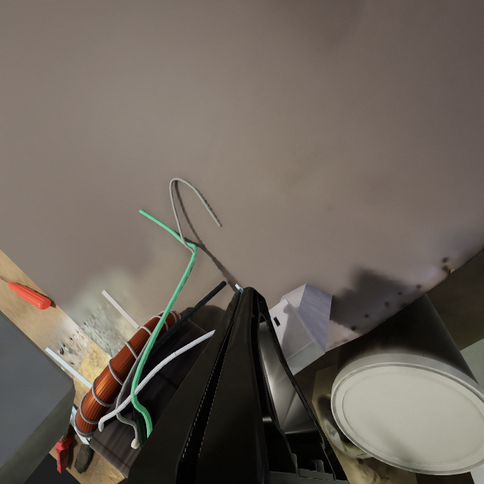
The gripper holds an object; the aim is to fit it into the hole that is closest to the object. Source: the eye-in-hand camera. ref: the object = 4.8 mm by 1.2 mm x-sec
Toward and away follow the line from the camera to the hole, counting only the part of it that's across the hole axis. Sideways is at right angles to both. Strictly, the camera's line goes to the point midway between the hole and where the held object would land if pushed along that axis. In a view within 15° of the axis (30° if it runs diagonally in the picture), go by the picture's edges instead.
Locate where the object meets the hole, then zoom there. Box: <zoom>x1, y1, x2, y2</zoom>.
<zoom>220, 250, 320, 350</zoom>
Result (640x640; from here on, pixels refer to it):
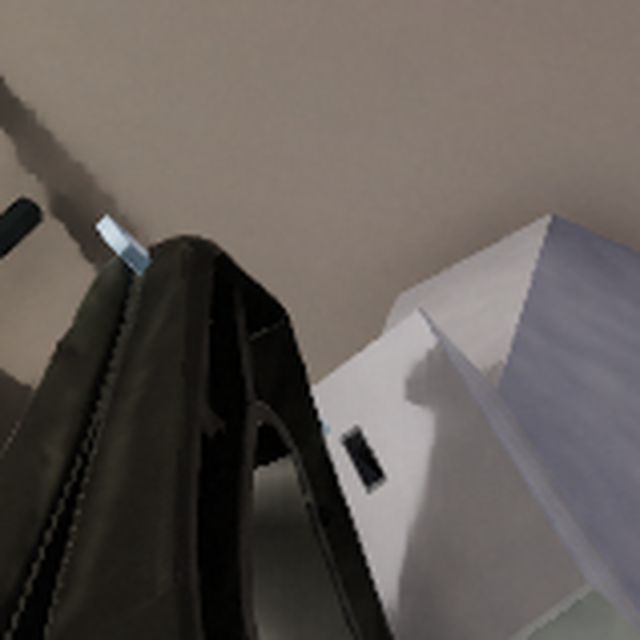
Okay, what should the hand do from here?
Turn the object 11° clockwise, as seen from its rear end. Then push it straight in.
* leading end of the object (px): (313, 419)
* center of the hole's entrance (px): (363, 458)
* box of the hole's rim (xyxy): [342, 429, 384, 488]
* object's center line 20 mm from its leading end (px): (191, 306)
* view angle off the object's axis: 39°
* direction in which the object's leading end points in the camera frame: [0.54, 0.60, 0.59]
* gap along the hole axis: 9.0 mm
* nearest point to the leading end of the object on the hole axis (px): (314, 414)
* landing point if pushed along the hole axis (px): (362, 463)
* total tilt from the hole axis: 0°
